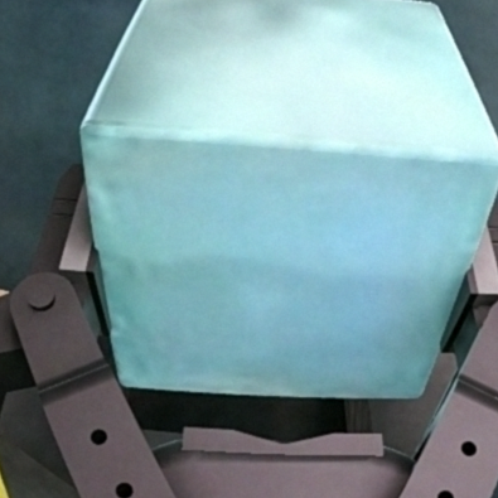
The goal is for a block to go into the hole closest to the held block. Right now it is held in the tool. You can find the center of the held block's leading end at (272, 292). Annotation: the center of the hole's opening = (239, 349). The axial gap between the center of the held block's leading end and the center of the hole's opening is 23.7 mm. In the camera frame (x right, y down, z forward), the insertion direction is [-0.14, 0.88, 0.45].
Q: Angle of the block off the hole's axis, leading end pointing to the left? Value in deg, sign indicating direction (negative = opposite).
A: -1

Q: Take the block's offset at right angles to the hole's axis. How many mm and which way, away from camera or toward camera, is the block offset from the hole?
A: 3 mm toward the camera.

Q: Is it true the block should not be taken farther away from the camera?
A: No

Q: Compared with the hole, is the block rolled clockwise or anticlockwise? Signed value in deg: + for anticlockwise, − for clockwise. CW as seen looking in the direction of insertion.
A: 1

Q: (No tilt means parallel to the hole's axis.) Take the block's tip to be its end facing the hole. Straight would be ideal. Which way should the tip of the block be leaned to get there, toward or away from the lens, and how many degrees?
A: Toward the lens, 11°

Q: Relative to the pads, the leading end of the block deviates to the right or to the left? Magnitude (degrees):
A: 0°

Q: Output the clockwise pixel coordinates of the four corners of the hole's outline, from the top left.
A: (137, 272), (352, 290), (374, 444), (91, 423)

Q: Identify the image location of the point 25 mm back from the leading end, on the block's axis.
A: (278, 221)

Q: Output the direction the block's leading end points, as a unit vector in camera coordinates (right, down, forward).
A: [-0.15, 0.78, 0.61]

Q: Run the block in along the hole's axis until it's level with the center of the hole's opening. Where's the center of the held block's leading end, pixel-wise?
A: (266, 358)
